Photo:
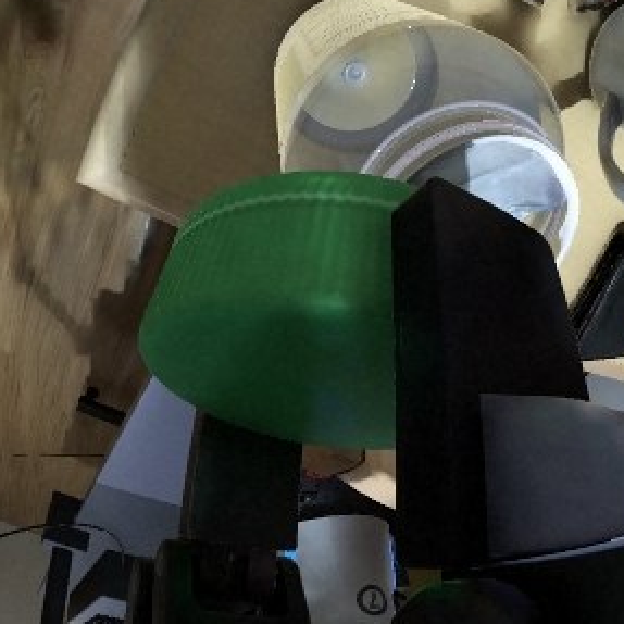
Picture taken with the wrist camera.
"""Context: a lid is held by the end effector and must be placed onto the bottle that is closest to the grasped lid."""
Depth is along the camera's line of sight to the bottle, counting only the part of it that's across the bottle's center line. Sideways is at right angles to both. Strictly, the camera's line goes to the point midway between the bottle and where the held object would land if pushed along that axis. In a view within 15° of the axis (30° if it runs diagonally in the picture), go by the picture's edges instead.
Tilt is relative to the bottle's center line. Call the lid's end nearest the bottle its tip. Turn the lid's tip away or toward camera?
away
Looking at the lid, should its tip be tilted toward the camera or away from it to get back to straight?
away
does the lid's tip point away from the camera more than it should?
no
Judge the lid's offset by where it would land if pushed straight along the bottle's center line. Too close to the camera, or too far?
Too close.
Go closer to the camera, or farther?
Farther.
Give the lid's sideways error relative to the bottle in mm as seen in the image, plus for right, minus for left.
-28 mm
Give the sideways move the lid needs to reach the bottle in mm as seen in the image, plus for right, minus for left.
+28 mm
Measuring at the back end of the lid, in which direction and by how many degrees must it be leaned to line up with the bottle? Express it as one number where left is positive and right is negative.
-20.4°
